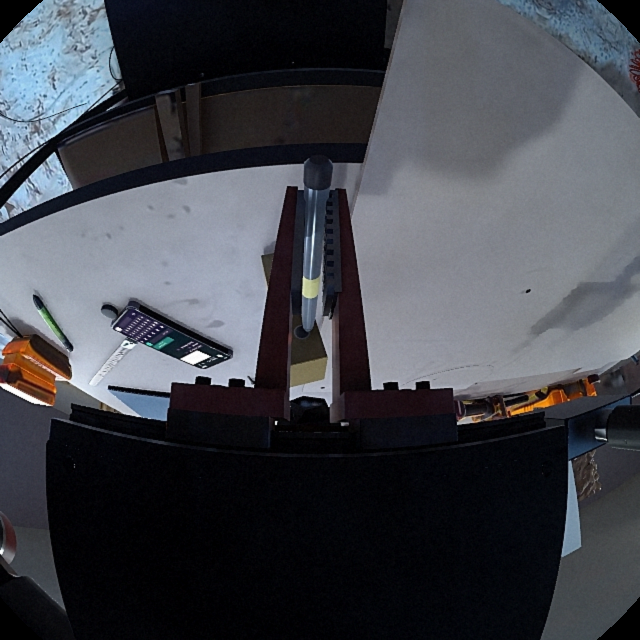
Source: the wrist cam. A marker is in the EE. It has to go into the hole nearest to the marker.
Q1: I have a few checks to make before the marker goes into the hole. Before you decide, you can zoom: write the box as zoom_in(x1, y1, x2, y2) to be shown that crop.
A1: zoom_in(250, 280, 350, 380)
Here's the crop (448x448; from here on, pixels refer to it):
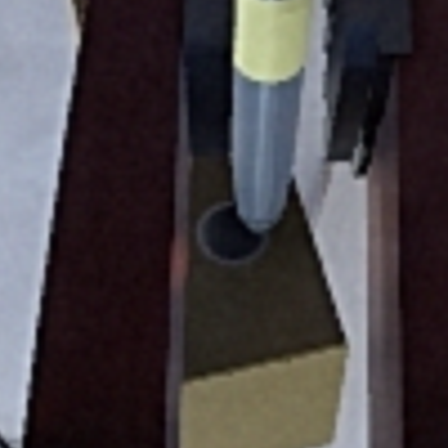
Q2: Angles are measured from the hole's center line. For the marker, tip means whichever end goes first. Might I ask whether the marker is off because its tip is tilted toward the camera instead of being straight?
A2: No
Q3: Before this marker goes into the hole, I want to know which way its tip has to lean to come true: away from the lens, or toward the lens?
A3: Toward the lens
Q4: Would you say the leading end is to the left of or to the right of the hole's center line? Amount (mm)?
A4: Right, 4 mm
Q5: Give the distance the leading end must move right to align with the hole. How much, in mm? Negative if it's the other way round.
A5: -4
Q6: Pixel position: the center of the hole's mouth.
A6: [233, 232]
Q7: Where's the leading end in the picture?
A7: [258, 228]
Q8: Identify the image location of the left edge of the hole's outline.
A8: [202, 232]
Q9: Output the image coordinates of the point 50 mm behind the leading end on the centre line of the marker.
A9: [268, 55]
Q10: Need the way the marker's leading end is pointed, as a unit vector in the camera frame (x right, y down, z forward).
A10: [-0.06, 0.43, 0.90]
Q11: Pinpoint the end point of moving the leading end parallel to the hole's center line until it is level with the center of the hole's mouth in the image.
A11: [258, 233]
